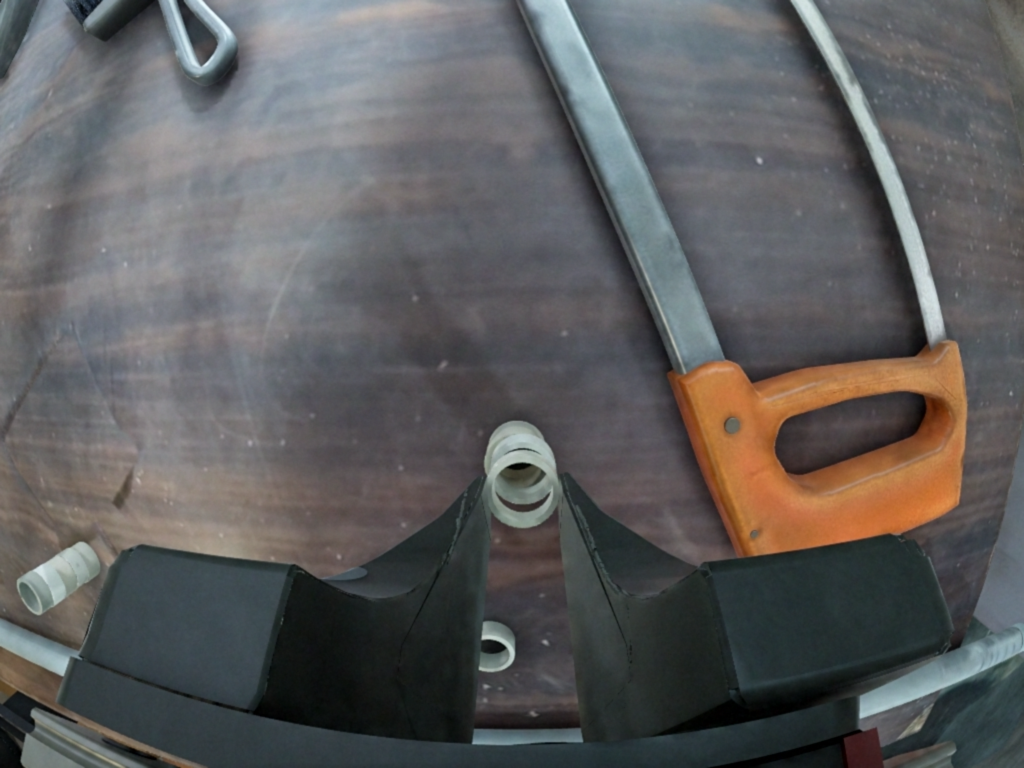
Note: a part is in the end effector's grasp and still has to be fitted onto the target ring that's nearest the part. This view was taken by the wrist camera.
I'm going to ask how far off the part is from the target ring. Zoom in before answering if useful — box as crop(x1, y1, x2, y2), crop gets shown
crop(470, 410, 600, 540)
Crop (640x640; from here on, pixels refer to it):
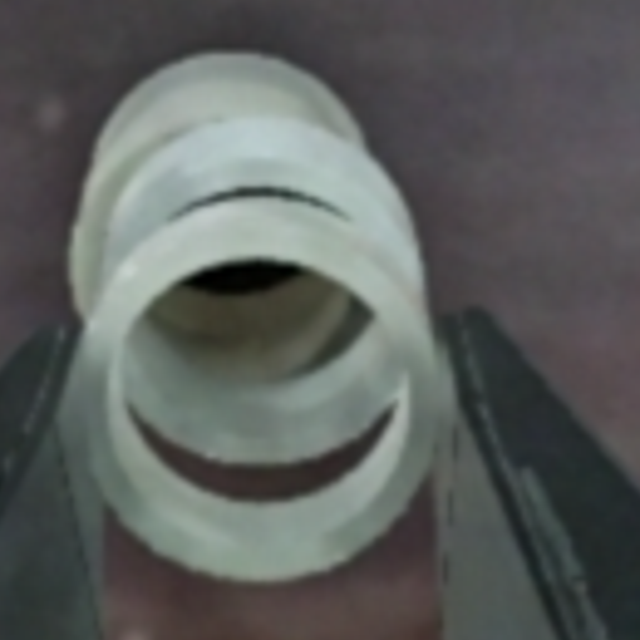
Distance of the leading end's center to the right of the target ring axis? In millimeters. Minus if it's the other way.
0.1
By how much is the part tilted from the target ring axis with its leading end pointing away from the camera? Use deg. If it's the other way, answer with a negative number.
9
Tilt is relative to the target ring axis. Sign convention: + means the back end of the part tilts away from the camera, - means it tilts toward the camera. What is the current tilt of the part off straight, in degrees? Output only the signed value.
-9
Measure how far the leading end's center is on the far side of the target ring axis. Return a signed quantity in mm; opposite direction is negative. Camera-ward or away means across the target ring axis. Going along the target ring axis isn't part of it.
0.5
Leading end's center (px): [261, 368]
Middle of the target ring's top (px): [260, 314]
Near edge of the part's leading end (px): [261, 196]
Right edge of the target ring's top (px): [427, 313]
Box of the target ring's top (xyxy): [95, 155, 426, 466]
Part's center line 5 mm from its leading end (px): [259, 386]
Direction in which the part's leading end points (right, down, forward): [0.04, -0.02, 1.00]
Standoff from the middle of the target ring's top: 8.3 mm
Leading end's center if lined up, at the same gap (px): [260, 360]
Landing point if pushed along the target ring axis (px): [261, 321]
